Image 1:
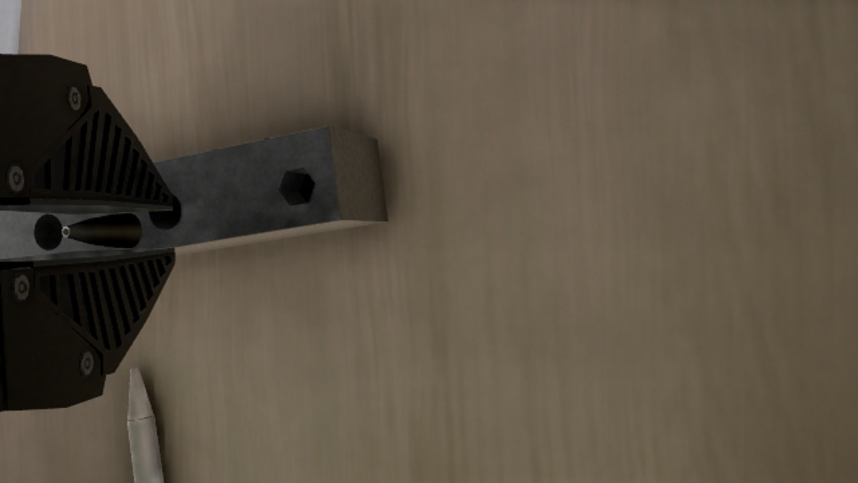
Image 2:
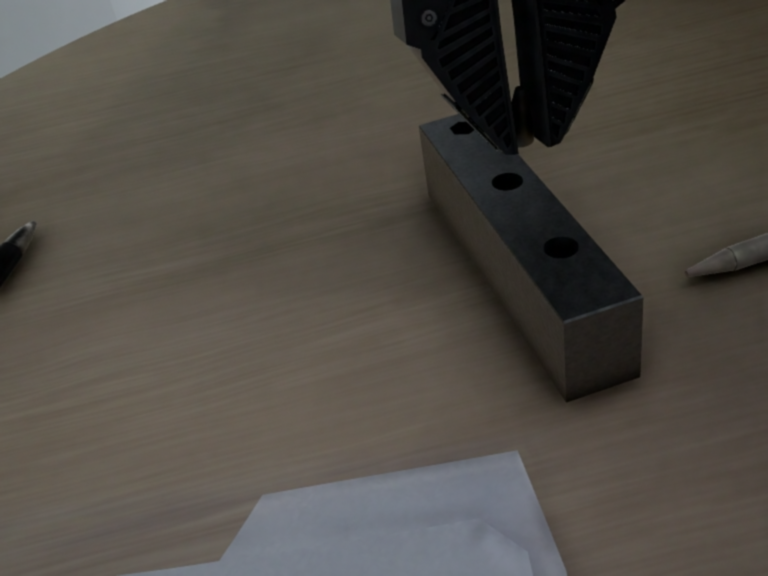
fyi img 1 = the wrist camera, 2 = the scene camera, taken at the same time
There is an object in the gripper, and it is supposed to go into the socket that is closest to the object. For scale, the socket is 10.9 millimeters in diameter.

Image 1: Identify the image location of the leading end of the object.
(128, 230)
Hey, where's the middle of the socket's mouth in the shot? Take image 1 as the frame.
(164, 210)
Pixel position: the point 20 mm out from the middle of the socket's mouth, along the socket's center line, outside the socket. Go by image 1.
(115, 209)
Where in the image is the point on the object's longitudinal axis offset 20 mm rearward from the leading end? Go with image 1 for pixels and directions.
(66, 231)
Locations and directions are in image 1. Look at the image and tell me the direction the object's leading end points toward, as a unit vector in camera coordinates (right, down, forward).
[0.40, -0.03, 0.92]
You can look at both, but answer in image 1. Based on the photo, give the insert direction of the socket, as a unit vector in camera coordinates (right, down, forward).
[0.32, -0.01, 0.95]
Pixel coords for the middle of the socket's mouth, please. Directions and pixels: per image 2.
(507, 181)
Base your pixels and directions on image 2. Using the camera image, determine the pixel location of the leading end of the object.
(520, 139)
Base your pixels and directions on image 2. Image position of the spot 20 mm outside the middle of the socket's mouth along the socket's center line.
(503, 131)
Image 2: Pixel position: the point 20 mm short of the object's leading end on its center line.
(519, 88)
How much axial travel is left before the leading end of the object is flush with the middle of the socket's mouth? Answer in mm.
15.4 mm
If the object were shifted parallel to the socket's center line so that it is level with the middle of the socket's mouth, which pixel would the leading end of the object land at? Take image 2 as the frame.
(522, 177)
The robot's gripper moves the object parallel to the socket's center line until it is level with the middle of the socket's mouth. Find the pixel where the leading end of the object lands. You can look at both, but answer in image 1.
(166, 230)
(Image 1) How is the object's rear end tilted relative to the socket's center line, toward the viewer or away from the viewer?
Away
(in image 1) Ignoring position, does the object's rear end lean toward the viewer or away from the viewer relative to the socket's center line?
Away
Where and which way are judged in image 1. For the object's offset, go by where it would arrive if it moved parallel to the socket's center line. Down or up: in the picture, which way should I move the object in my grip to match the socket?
up
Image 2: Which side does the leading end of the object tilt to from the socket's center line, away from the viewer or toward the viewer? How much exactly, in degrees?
Away, 5 degrees
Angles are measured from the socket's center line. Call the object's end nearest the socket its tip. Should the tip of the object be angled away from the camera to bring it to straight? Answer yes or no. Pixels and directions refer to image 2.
no
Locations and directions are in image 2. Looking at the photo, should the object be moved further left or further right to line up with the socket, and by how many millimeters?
Further left, 5.4 mm
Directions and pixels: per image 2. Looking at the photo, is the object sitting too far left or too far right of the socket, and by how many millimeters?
Too far right, 5.4 mm
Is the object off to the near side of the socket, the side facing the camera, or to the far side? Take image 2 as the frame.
far
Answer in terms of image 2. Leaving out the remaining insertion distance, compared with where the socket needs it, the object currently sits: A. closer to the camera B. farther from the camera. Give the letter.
B
